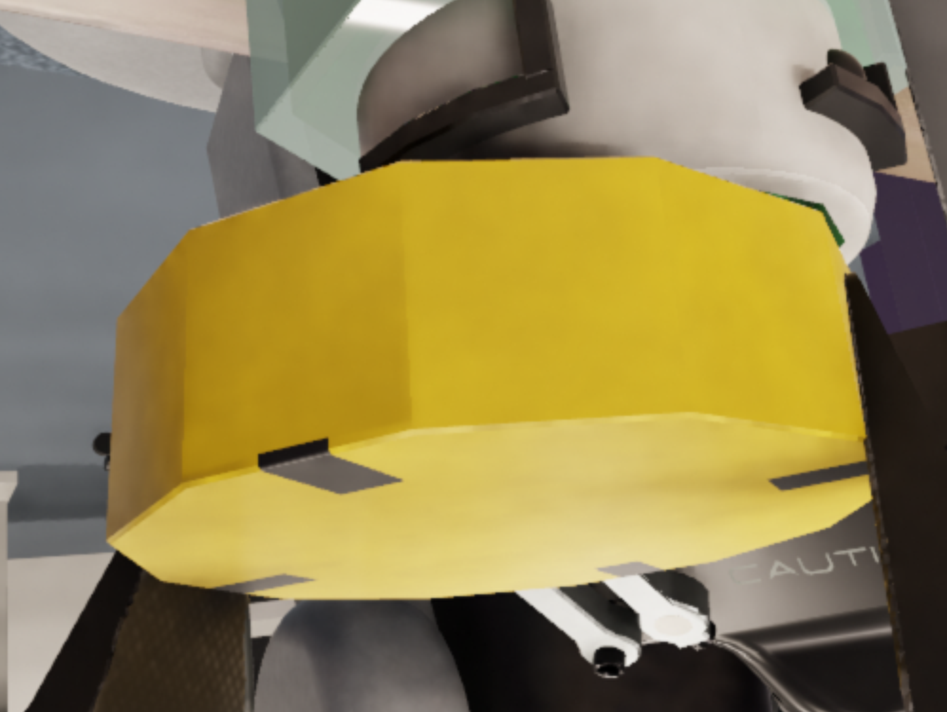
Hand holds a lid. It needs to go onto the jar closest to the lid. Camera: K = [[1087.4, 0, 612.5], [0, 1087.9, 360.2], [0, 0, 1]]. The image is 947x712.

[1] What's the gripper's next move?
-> Swing the lid's tail end 3° right and 4° to the far side, pivoting on its leading end. Shift the lid 12.2 mm right. Then push it straight on.

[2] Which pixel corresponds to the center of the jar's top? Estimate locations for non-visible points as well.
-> [631, 282]

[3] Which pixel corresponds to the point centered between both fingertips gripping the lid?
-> [509, 340]

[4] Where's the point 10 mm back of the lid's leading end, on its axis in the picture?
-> [512, 443]

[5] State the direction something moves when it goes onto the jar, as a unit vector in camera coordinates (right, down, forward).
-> [-0.16, -0.95, 0.27]

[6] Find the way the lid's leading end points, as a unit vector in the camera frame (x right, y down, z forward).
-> [-0.11, -0.93, 0.34]

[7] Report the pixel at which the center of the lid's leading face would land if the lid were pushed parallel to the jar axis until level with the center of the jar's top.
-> [498, 299]
